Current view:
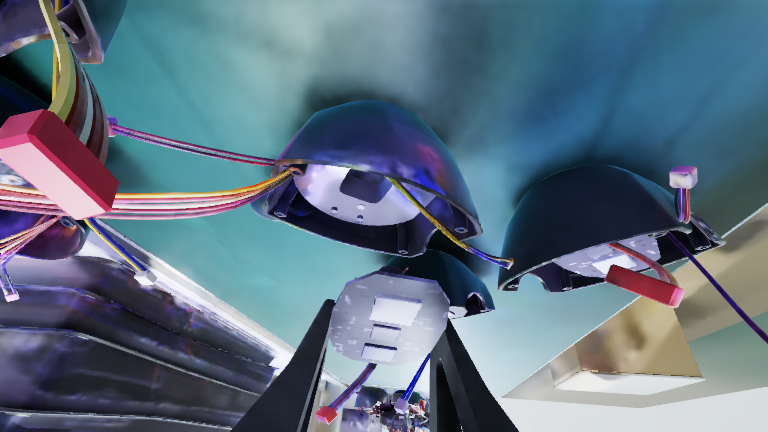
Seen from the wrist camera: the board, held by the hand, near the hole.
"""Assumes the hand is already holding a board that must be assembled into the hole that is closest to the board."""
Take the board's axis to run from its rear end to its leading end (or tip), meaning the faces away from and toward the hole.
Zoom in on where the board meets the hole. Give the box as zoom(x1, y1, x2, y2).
zoom(230, 140, 490, 400)
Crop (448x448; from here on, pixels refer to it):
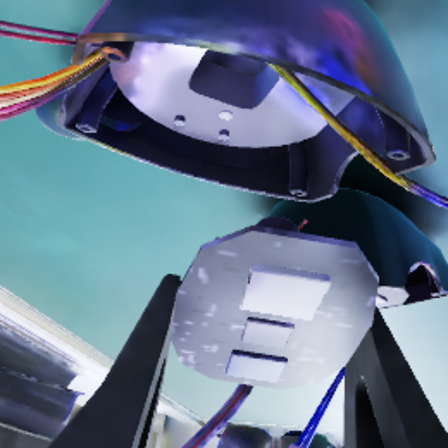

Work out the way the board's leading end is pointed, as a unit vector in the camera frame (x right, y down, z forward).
[0.07, -0.69, 0.72]

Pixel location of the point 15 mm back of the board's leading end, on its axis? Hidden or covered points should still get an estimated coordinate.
(272, 283)

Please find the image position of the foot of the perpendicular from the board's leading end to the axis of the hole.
(215, 201)

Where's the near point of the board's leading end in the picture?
(278, 213)

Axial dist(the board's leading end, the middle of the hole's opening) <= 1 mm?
No

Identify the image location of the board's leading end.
(276, 229)

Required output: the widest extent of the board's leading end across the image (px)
49

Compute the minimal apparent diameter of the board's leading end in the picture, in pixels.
29

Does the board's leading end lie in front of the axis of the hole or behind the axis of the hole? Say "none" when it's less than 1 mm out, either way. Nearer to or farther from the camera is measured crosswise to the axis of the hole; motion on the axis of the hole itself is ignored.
Behind

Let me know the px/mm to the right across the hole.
3.8

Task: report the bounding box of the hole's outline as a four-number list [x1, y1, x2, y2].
[183, 42, 287, 112]

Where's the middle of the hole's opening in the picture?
(233, 80)

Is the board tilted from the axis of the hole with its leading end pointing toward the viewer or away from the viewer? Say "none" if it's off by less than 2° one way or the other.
Away

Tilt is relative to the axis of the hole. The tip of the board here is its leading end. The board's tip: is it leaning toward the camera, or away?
away

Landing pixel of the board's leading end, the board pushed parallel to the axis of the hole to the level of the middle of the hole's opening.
(285, 111)

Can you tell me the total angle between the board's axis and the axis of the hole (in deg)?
12
